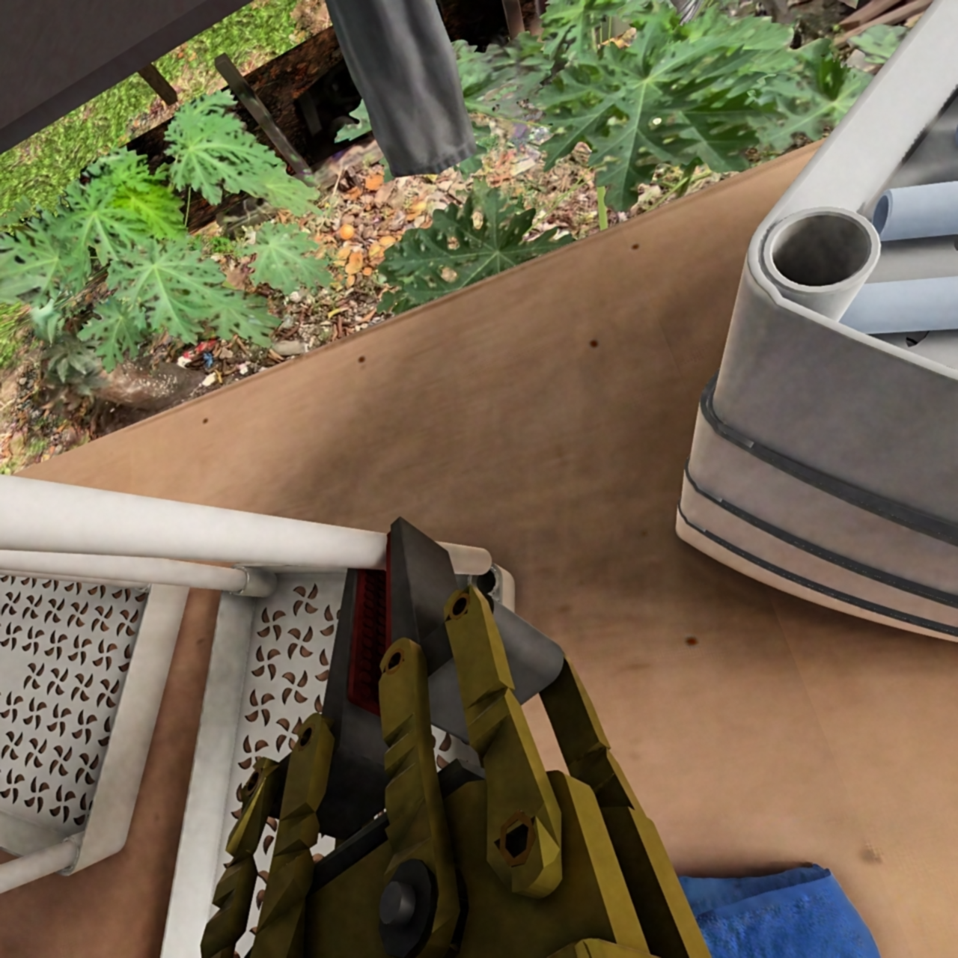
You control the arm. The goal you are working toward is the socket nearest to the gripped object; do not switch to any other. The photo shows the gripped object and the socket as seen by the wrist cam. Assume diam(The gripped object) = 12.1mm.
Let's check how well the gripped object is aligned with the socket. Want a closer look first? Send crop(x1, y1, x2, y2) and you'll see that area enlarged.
crop(410, 480, 520, 590)
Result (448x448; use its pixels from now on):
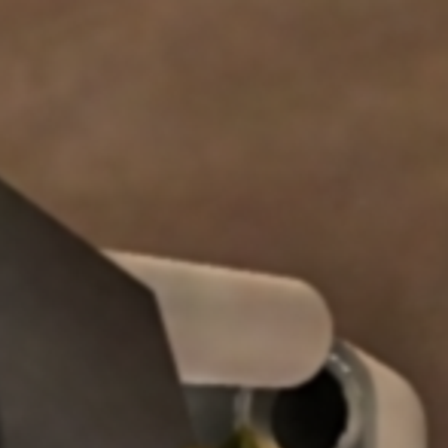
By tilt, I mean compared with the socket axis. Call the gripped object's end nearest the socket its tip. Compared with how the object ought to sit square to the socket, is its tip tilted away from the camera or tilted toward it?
Toward it
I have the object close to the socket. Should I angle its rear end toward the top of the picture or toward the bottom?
Top
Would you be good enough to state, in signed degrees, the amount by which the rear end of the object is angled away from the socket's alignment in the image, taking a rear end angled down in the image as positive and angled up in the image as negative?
+7°
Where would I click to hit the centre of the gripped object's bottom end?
[285, 332]
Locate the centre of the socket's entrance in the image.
[296, 412]
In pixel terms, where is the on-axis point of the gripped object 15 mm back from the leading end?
[221, 326]
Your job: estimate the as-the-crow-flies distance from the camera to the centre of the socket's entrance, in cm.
24.8 cm
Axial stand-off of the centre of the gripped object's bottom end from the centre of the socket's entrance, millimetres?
13.8 mm
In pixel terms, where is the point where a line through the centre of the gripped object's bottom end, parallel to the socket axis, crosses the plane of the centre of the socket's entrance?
[320, 346]
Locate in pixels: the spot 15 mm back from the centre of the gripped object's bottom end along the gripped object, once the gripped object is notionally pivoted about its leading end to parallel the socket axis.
[242, 315]
